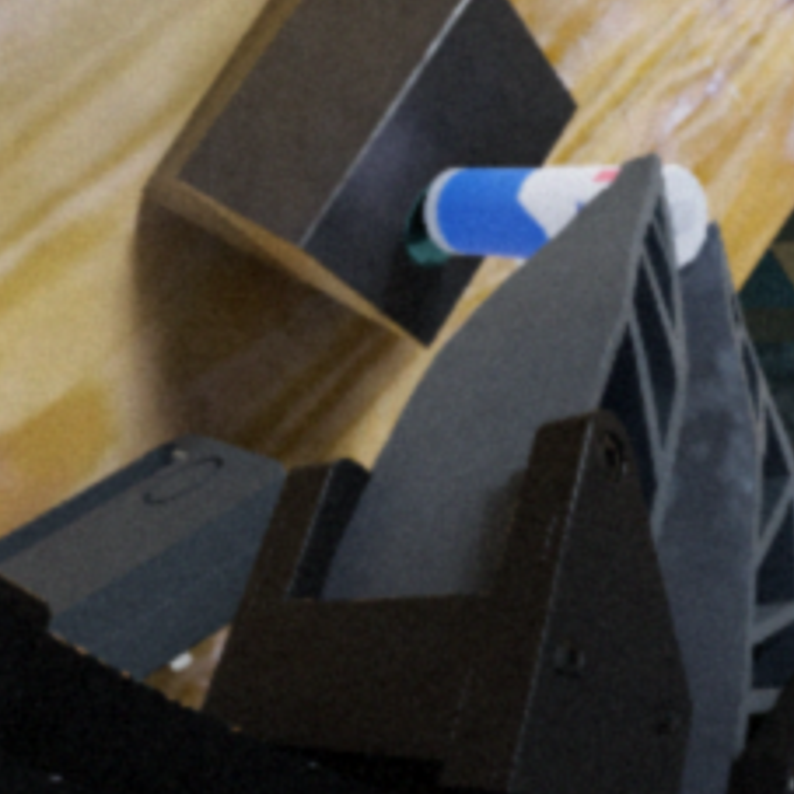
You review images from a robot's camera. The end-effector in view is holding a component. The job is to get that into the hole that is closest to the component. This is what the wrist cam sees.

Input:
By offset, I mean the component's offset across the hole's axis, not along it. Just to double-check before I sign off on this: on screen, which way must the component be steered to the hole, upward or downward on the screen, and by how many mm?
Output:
Downward, 2.9 mm

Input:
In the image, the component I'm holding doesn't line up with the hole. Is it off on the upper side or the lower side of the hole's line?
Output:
upper

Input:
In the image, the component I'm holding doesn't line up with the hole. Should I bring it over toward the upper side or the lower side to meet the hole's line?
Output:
lower

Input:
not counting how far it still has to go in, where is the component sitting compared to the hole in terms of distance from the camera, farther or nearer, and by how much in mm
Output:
nearer, 5.6 mm

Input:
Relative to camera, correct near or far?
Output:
Far

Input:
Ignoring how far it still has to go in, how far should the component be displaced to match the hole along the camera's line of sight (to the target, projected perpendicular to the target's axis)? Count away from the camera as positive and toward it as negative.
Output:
+5.6 mm

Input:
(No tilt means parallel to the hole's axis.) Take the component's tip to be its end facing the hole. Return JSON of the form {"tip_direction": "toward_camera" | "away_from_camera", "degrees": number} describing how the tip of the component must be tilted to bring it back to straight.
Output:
{"tip_direction": "toward_camera", "degrees": 16.8}

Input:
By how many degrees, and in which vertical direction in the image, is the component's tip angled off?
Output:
13.2° down

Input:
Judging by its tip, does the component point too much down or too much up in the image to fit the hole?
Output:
down

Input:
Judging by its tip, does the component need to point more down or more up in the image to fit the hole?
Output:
up
